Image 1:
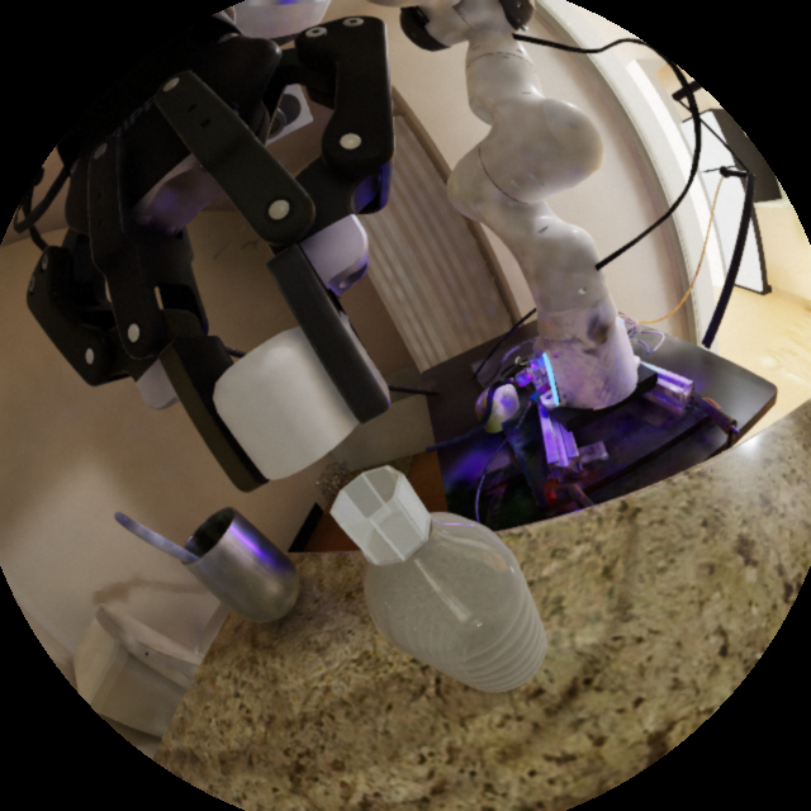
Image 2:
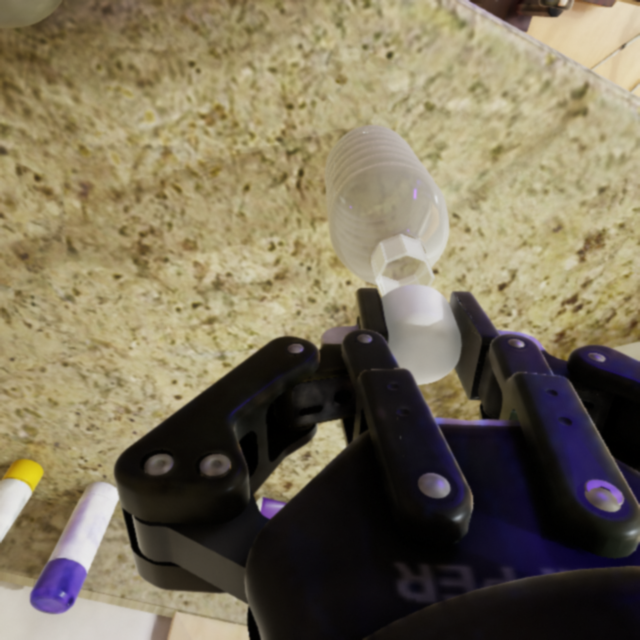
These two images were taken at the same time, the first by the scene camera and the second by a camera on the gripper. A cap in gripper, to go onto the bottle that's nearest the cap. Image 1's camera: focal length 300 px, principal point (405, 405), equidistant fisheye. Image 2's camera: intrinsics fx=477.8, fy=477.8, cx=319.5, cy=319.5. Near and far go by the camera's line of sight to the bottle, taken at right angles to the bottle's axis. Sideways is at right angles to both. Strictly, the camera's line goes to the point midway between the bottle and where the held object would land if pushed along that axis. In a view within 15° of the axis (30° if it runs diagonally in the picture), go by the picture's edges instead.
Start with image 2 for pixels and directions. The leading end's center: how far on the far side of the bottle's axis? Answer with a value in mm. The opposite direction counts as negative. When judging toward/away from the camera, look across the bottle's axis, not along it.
4.1
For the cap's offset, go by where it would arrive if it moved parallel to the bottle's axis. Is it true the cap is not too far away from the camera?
No
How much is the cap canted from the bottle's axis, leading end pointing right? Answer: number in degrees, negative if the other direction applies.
1
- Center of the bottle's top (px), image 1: (365, 494)
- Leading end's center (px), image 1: (313, 438)
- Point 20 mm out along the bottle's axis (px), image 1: (323, 436)
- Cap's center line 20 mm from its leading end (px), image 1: (263, 364)
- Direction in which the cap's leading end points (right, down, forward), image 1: [0.47, 0.81, 0.34]
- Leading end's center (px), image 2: (411, 319)
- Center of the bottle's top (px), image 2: (405, 279)
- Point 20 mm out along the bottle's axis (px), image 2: (413, 305)
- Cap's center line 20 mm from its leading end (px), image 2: (420, 351)
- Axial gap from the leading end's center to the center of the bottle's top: 22.4 mm
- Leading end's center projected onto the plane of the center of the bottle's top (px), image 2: (402, 289)
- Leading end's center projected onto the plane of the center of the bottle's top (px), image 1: (363, 505)
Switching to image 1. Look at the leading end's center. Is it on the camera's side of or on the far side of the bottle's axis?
Camera's side
